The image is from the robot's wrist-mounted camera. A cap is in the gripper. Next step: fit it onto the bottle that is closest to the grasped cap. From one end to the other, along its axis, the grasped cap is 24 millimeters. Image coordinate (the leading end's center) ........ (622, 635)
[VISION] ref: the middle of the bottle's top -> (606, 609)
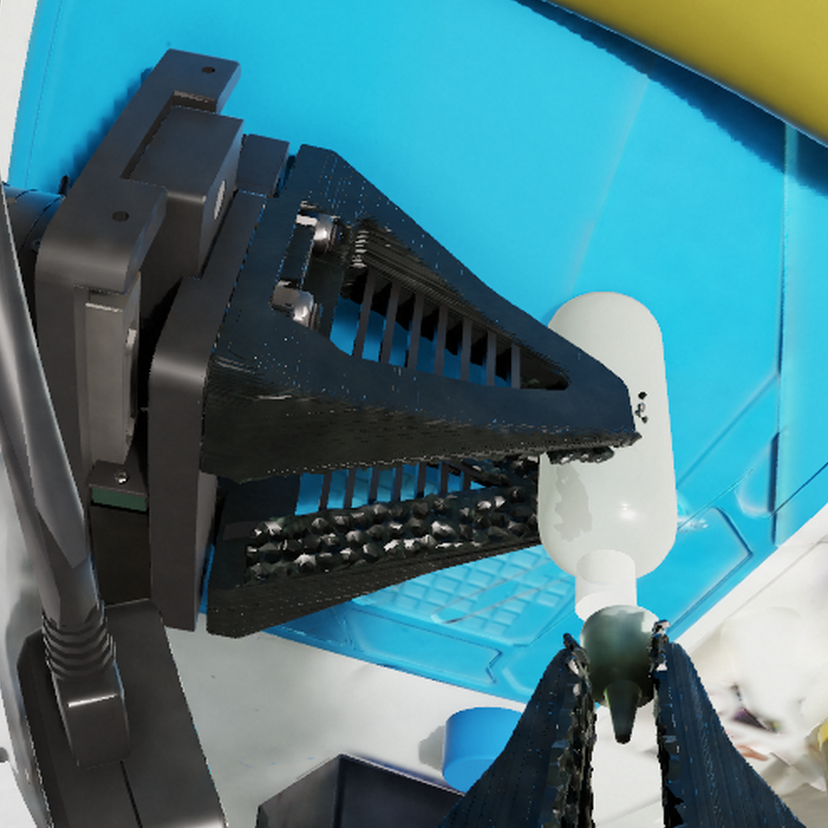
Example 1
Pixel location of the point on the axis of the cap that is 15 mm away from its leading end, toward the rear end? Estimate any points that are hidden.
(623, 698)
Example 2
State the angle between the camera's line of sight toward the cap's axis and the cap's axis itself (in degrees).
43
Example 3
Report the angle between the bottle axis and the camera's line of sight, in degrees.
56
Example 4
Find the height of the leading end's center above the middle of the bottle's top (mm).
5.3
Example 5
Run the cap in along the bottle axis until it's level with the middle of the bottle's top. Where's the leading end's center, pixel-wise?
(621, 610)
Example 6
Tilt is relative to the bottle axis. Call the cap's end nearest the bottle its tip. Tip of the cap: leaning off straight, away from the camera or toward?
Away
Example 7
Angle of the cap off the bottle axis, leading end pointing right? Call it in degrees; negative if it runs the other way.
1
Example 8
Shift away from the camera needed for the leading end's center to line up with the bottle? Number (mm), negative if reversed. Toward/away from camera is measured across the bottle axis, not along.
-0.6
